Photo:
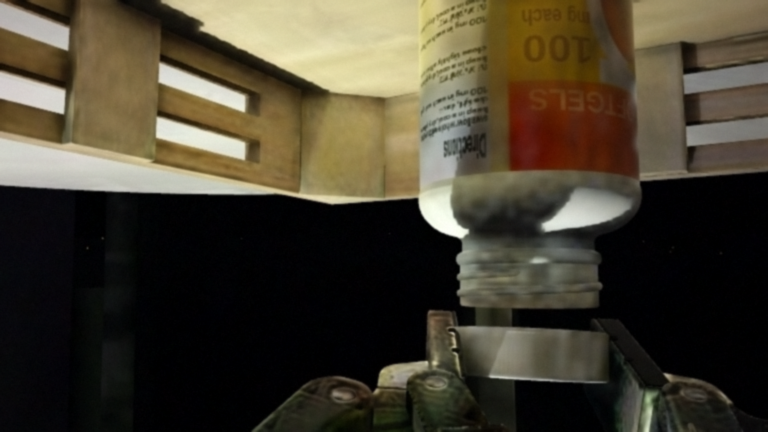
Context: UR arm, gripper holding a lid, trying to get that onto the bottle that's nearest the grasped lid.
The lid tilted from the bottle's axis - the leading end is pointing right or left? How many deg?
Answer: Right, 1.2 degrees
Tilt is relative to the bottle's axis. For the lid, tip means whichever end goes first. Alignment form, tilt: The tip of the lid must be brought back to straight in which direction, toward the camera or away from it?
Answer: The tip must be brought back 6.3° toward the camera.
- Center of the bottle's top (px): [528, 305]
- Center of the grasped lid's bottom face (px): [526, 331]
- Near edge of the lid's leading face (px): [526, 327]
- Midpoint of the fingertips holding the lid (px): [518, 349]
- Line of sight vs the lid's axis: 87.7 degrees
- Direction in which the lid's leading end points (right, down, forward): [0.05, -0.98, 0.21]
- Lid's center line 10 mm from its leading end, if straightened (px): [527, 371]
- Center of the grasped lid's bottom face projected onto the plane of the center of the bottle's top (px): [526, 305]
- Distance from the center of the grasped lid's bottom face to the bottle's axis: 0.5 mm
